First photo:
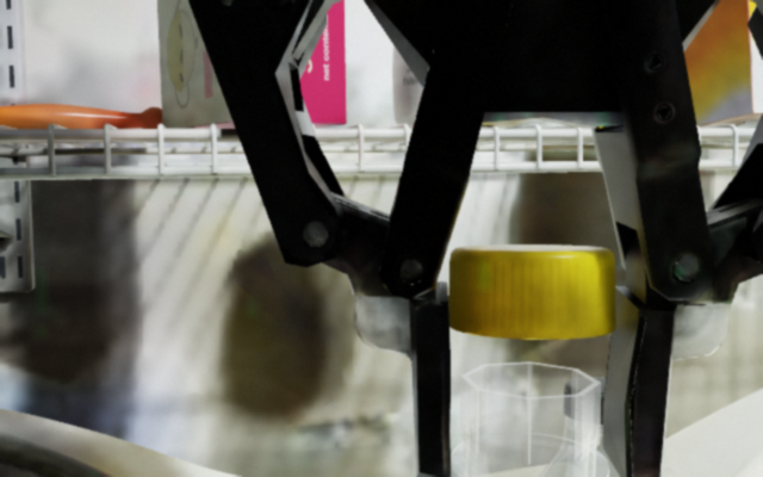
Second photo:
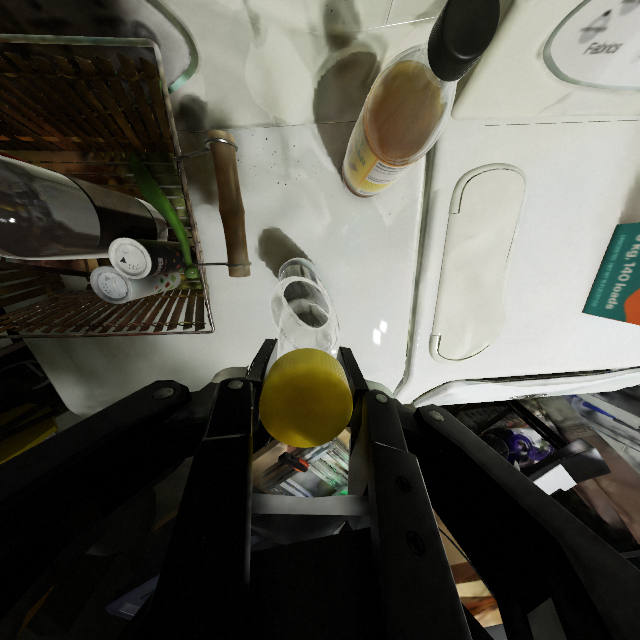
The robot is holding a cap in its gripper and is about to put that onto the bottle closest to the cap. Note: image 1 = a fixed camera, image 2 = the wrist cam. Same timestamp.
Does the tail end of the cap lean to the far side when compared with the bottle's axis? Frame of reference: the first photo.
yes
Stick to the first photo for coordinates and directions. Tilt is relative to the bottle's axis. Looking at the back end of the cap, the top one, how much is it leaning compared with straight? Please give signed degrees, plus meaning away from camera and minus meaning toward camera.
+3°
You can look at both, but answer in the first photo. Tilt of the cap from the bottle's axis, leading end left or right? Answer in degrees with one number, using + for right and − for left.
1
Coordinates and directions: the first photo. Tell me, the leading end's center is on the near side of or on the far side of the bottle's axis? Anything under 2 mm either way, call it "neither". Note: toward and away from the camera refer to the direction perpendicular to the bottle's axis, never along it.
neither
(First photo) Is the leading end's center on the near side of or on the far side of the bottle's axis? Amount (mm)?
far side, 0.8 mm
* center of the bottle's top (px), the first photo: (529, 378)
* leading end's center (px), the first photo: (530, 326)
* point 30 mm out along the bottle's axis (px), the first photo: (531, 238)
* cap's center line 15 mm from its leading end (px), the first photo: (530, 256)
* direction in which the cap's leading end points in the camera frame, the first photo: [0.00, 1.00, 0.03]
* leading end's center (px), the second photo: (306, 384)
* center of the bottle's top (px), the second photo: (306, 371)
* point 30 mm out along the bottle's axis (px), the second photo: (305, 421)
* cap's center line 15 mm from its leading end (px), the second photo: (306, 408)
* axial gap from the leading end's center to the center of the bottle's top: 11.1 mm
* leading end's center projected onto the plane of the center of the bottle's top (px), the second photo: (307, 370)
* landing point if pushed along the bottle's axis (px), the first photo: (529, 377)
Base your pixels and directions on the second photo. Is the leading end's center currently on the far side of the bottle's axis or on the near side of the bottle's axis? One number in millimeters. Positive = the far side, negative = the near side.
-0.8
